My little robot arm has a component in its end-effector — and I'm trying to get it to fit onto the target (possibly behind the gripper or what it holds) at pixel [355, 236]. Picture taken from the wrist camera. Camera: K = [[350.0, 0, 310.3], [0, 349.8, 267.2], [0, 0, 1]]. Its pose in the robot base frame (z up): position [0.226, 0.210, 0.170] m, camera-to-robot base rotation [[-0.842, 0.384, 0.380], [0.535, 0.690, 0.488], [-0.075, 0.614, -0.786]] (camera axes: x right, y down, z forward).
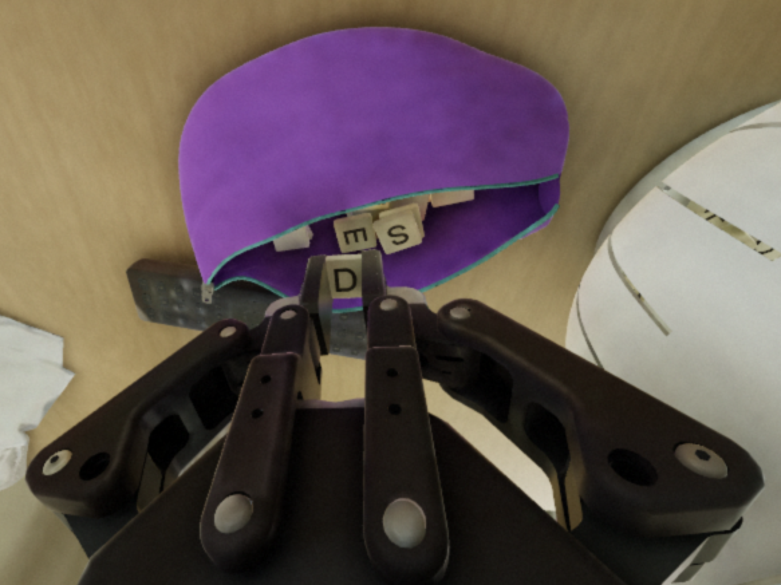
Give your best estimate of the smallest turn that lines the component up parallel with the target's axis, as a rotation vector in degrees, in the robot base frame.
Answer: [-10, 4, 0]
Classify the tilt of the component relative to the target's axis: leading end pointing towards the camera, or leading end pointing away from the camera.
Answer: away
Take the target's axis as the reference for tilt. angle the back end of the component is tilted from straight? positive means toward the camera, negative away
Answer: +10°
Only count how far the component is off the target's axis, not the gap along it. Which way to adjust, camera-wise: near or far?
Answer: Far.
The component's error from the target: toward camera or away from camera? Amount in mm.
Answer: Toward camera, 3 mm.
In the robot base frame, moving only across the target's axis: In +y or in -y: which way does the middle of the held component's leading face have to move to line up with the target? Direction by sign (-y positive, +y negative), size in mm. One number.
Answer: -5
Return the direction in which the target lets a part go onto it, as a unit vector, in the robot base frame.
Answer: [0.00, 0.00, -1.00]
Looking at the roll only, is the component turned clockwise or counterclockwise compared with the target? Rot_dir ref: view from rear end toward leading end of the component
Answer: clockwise
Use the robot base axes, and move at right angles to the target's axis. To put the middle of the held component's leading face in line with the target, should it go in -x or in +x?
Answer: -x
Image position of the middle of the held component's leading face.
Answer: (346, 274)
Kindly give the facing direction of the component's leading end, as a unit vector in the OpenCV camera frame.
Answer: [0.11, -0.46, 0.88]
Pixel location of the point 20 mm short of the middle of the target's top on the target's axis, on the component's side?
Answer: (356, 259)
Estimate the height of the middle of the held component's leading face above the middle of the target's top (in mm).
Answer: 34
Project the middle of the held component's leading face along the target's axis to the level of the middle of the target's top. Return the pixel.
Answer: (346, 231)
